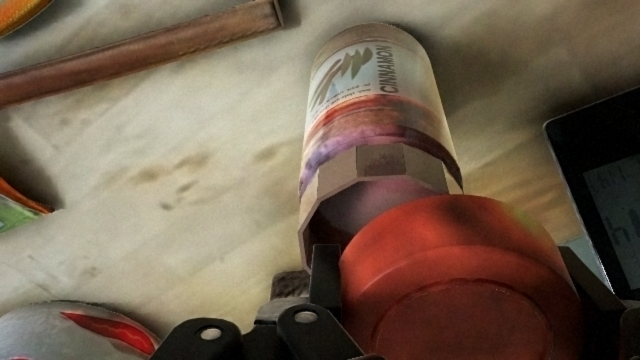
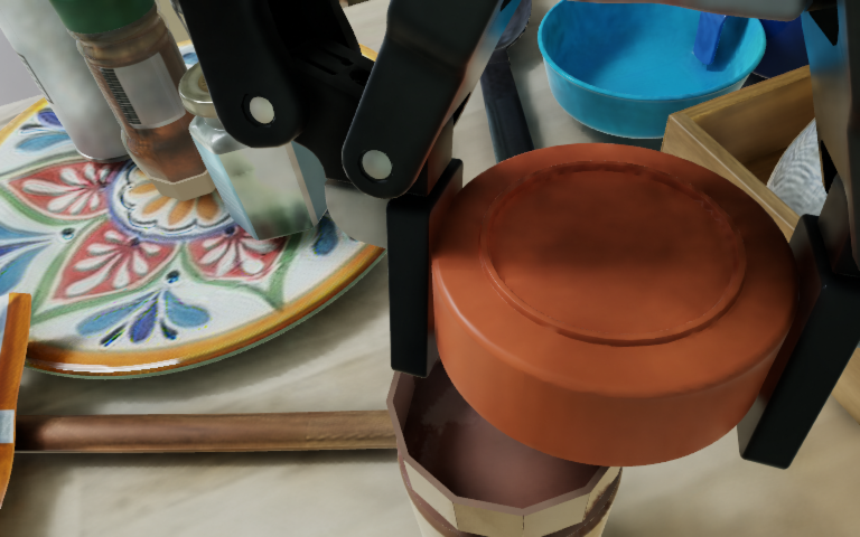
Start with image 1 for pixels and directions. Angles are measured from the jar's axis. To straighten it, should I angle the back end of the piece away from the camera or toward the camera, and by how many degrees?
Away from the camera, 4 degrees
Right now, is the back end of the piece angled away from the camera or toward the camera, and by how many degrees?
Toward the camera, 4 degrees
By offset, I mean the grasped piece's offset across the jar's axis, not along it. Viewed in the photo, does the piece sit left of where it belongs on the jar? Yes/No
No
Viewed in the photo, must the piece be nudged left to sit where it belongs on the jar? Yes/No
Yes
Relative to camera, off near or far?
Near
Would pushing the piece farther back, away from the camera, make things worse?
No
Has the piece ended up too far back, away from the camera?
No
